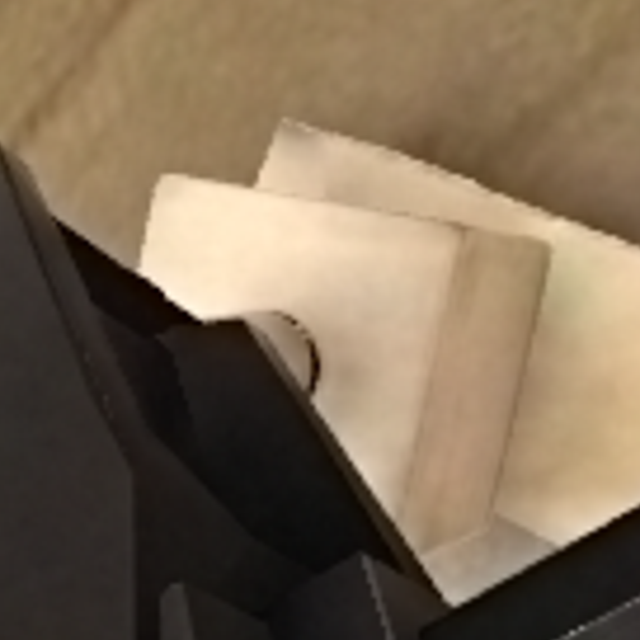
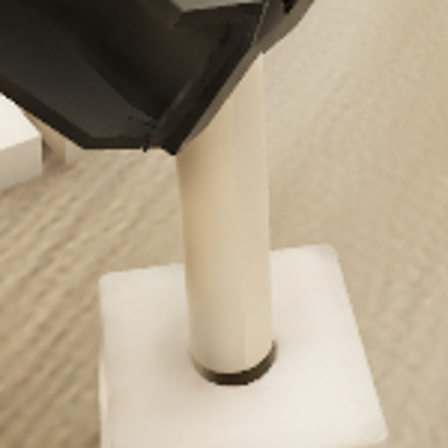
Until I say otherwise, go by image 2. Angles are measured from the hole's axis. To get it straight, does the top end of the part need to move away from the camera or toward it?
Toward
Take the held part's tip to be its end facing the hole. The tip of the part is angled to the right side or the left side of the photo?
It is angled to the right side.
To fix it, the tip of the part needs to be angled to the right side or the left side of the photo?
It needs to be angled to the left side.
